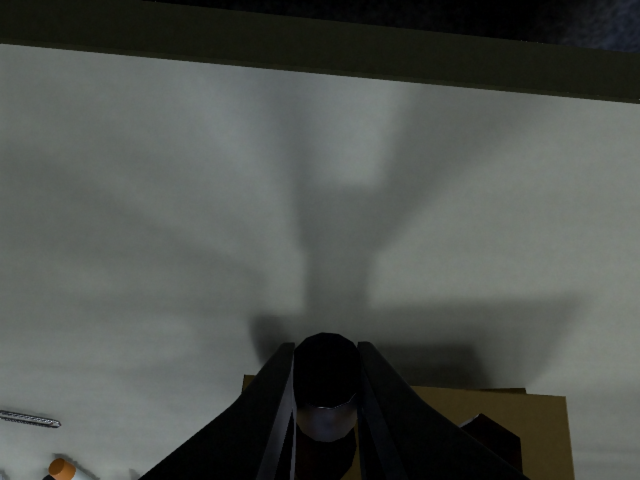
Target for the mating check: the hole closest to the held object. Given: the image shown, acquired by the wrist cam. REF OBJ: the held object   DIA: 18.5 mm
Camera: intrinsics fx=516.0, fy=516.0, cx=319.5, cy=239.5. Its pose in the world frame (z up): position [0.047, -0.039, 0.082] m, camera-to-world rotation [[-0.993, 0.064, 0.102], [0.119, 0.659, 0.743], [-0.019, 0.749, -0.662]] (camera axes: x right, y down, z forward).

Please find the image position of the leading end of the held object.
[326, 407]

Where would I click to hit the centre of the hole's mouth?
[315, 443]

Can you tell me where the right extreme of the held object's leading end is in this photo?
[359, 407]

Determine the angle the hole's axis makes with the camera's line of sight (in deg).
9

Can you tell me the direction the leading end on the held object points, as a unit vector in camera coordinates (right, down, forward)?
[0.01, 0.47, 0.88]

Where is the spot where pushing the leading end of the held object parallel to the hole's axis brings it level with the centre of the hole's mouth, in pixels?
[326, 408]

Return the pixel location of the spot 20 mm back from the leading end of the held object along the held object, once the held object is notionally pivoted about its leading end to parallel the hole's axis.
[317, 395]

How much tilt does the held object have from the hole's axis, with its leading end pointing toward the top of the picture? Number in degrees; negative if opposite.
-2

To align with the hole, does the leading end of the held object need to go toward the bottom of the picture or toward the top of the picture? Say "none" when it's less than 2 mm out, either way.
down

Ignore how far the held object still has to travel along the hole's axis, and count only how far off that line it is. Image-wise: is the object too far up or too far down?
Too far up

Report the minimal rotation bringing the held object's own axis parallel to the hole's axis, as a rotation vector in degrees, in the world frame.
[-2, 2, 6]

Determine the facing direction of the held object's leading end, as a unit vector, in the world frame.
[0.11, 0.97, -0.23]

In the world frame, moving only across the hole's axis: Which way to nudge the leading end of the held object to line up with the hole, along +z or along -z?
+z

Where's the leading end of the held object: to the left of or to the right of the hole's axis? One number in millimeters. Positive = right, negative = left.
3.3

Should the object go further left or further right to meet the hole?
left

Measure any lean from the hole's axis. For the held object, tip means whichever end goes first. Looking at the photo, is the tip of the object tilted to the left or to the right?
To the left.
